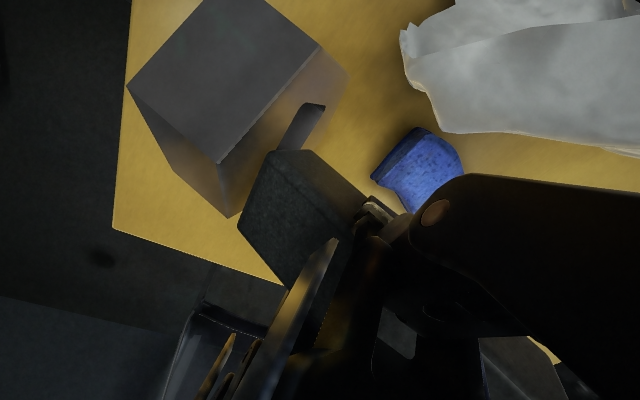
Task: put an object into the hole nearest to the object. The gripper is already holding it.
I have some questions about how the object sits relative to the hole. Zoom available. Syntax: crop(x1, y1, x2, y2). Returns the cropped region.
crop(130, 60, 450, 380)
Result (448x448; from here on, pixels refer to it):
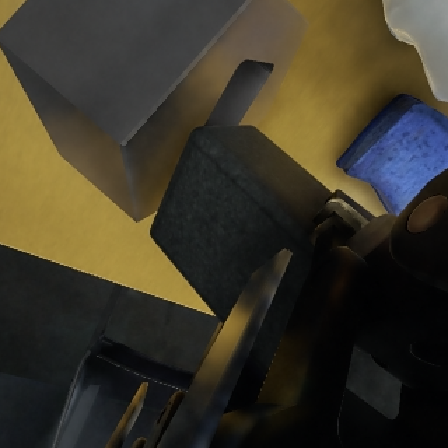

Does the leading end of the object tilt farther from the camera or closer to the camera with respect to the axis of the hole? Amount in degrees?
14.2° farther

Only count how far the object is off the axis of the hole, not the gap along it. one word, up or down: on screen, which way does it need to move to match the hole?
up

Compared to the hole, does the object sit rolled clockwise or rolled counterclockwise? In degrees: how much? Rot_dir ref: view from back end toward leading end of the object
2.3° counterclockwise

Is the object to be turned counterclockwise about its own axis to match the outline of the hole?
no

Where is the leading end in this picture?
(197, 176)

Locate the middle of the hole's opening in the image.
(225, 122)

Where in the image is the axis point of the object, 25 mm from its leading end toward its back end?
(242, 222)

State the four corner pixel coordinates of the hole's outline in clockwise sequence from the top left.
(242, 56), (276, 64), (215, 161), (172, 181)

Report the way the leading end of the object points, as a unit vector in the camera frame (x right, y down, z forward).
[-0.69, -0.66, 0.29]

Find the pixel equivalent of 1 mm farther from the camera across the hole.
0.9

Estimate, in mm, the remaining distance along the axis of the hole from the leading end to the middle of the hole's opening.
6.3 mm

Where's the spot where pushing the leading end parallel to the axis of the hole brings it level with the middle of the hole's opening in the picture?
(184, 166)
